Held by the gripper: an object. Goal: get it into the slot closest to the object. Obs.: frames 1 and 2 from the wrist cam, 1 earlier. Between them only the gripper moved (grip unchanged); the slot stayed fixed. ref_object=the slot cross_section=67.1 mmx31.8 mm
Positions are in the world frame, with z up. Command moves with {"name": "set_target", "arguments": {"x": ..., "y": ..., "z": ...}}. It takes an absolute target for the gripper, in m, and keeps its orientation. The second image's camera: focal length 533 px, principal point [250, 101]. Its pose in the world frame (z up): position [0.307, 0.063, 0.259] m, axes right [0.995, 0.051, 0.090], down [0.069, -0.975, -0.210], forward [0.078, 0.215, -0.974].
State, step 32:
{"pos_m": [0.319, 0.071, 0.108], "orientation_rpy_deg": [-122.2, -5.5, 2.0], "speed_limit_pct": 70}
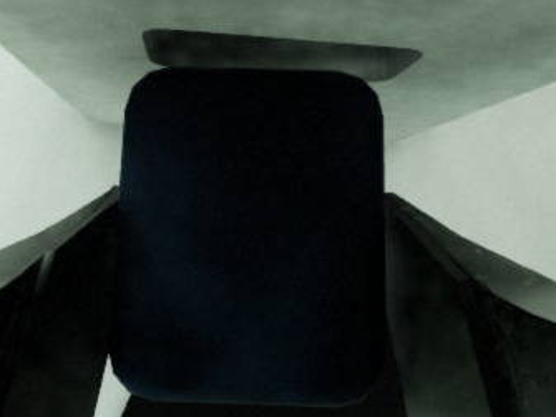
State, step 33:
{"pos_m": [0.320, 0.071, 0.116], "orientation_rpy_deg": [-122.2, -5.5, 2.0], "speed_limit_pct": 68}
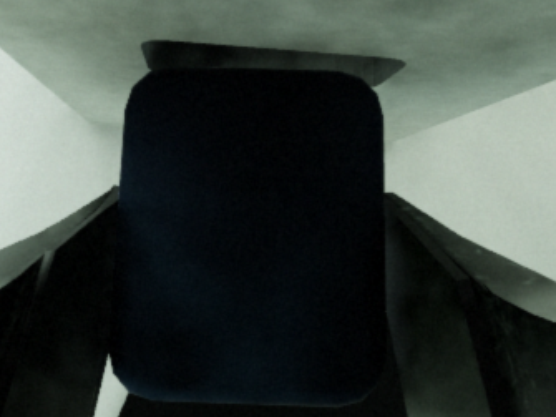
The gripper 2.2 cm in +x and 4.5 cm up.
{"name": "set_target", "arguments": {"x": 0.342, "y": 0.071, "z": 0.161}}
